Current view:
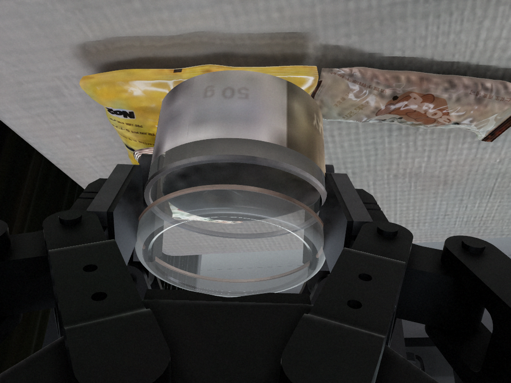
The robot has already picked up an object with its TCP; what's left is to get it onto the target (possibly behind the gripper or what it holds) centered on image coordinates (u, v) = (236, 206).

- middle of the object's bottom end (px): [232, 239]
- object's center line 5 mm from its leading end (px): [231, 252]
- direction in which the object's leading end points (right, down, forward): [0.02, -0.82, 0.58]
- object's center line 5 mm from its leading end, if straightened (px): [231, 253]
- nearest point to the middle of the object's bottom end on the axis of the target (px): [235, 227]
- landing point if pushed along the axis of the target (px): [232, 219]
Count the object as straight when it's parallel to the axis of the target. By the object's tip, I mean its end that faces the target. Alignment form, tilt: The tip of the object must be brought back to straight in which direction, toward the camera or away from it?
The tip must be brought back 8° toward the camera.
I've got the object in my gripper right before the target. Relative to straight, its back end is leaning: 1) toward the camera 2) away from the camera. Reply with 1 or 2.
1
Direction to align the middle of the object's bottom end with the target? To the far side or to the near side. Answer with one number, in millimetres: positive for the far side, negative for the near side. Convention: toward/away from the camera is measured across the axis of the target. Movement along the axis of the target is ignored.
-11
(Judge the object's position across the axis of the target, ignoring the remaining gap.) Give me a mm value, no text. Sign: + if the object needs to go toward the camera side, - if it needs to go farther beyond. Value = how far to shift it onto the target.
11
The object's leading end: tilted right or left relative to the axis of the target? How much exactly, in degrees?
0°
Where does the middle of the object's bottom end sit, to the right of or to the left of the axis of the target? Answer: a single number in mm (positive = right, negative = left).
-1
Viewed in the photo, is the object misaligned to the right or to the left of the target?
Left
